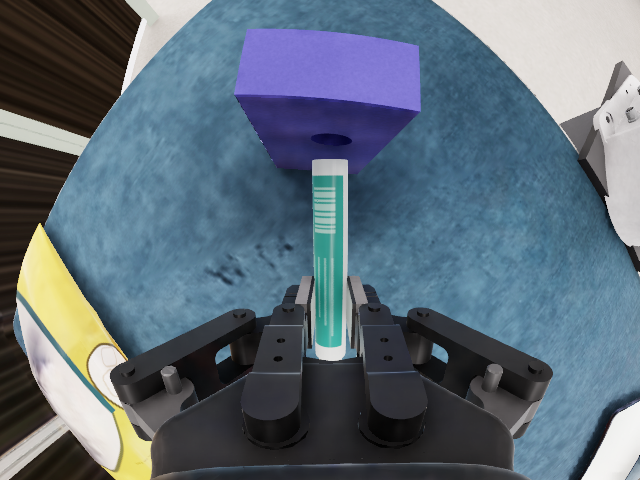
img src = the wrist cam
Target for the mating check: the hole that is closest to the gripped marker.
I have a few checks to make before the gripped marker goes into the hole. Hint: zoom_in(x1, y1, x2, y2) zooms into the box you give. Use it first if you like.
zoom_in(240, 110, 420, 290)
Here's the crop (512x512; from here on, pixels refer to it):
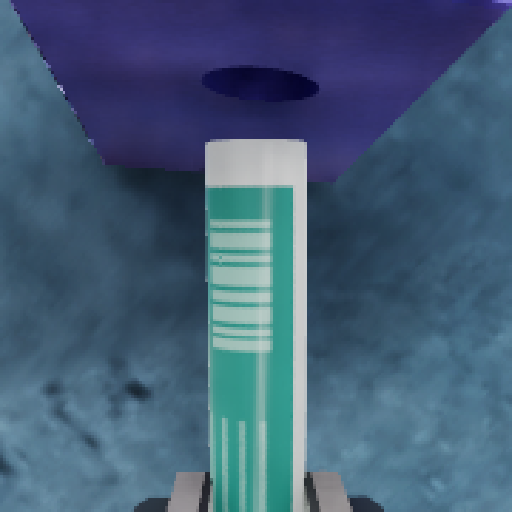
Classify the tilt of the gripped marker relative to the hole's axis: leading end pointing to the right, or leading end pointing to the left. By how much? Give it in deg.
Left, 5°
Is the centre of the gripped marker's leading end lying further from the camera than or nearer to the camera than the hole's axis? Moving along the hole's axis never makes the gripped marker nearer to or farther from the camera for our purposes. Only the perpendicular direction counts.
Further
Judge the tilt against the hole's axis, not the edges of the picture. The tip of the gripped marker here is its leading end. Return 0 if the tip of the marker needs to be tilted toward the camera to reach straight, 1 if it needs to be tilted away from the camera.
1
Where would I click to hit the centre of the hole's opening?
[259, 85]
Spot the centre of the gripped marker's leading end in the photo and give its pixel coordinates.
[256, 142]
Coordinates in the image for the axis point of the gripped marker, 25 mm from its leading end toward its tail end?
[257, 289]
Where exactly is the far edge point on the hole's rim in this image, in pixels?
[258, 100]
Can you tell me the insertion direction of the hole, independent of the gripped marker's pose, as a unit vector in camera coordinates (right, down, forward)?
[0.08, -1.00, -0.05]
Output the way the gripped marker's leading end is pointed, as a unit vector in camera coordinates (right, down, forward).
[-0.01, -0.98, -0.21]
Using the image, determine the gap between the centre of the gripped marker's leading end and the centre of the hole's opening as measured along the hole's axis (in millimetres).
6.7 mm
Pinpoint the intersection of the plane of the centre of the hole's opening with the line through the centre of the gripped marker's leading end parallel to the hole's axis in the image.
[258, 104]
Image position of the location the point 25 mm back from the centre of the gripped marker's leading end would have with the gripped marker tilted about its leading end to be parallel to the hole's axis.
[244, 289]
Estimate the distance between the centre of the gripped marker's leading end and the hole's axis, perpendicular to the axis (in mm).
11.5 mm
